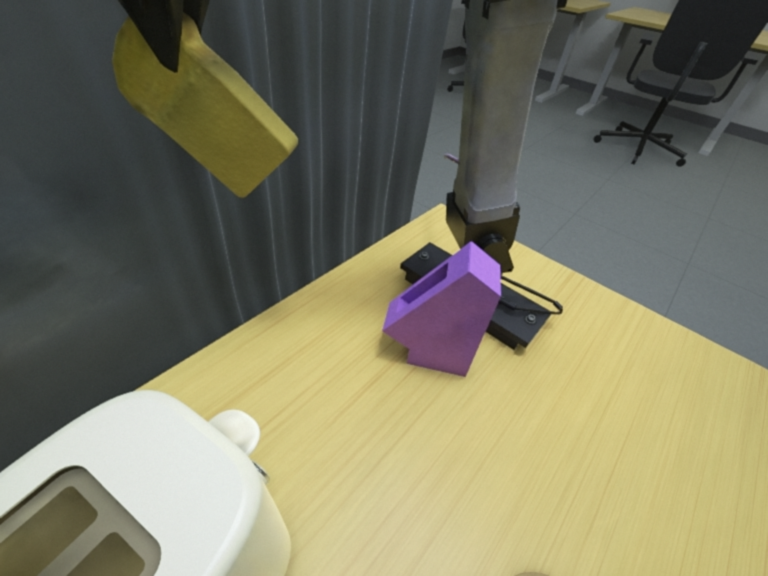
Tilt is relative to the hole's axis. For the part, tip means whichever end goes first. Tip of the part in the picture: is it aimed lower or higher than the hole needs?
lower
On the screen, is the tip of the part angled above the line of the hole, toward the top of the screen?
No
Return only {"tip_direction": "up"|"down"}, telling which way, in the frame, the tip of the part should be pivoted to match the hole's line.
{"tip_direction": "up"}
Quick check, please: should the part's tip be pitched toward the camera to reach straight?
Yes
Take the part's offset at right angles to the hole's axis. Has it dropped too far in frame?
No
